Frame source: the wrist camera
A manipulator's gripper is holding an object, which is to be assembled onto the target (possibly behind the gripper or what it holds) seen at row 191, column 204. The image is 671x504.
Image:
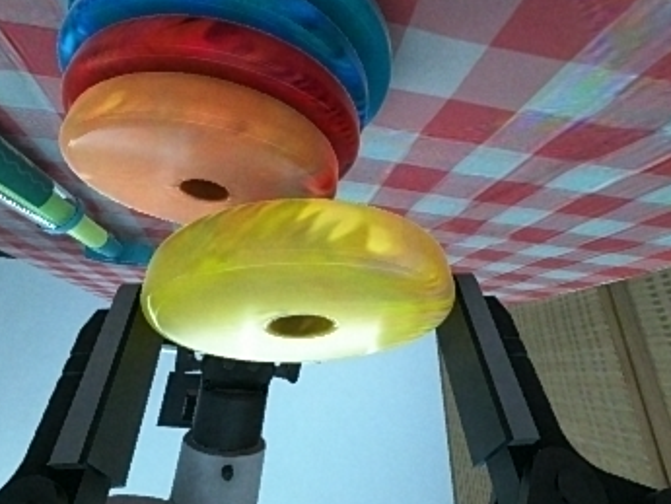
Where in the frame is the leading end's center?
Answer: (301, 272)

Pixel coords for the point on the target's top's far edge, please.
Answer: (208, 230)

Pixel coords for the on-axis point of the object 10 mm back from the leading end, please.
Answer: (301, 309)

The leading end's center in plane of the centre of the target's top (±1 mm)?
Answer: no

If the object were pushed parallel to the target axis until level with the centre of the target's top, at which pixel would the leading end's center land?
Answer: (309, 188)

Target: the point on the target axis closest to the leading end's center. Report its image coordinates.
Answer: (184, 269)

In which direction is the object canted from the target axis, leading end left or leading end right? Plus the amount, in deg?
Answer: left, 4 degrees

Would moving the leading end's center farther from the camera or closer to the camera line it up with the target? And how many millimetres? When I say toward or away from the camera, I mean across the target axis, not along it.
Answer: farther, 15 mm

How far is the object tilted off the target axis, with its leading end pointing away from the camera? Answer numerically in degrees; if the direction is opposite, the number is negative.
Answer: 12

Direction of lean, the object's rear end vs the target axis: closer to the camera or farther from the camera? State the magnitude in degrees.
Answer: closer, 12 degrees

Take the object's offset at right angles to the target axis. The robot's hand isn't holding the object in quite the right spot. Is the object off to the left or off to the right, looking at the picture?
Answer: It's off to the right.

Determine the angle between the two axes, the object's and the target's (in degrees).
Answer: 13 degrees
